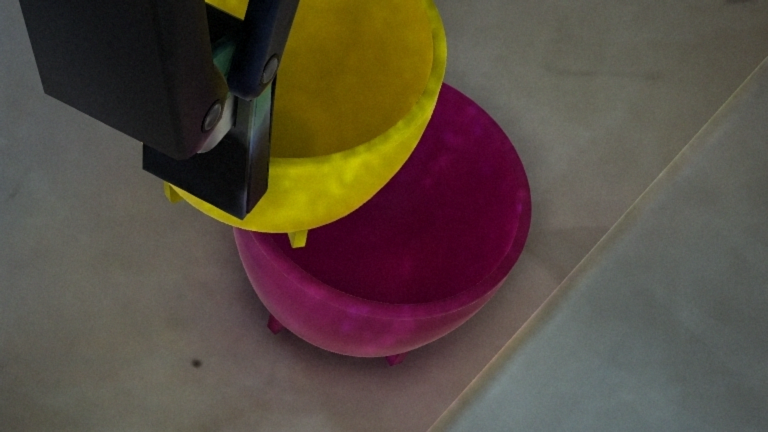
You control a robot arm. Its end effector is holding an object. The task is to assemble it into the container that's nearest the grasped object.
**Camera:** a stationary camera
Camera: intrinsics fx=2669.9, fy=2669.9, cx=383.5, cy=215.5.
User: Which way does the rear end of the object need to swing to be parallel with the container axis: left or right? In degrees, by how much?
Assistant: 7.5 deg right
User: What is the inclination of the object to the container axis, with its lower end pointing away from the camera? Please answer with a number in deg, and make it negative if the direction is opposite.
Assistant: -0.8
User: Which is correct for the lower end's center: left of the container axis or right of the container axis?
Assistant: left
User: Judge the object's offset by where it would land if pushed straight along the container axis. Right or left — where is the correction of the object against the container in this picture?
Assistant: Right
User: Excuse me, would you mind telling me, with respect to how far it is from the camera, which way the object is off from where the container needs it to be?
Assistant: Too near the camera
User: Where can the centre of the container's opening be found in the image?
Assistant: (385, 183)
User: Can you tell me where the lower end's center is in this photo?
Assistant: (270, 155)
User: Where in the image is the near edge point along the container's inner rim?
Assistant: (347, 293)
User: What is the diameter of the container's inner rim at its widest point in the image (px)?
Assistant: 280
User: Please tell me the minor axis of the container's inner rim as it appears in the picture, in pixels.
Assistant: 224
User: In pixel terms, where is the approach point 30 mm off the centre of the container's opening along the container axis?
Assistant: (421, 93)
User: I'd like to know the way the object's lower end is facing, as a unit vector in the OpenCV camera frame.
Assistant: [-0.10, 0.59, 0.80]
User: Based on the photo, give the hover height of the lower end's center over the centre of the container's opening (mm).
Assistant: 9.9
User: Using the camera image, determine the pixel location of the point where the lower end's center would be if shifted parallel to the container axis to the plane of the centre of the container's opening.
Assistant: (260, 184)
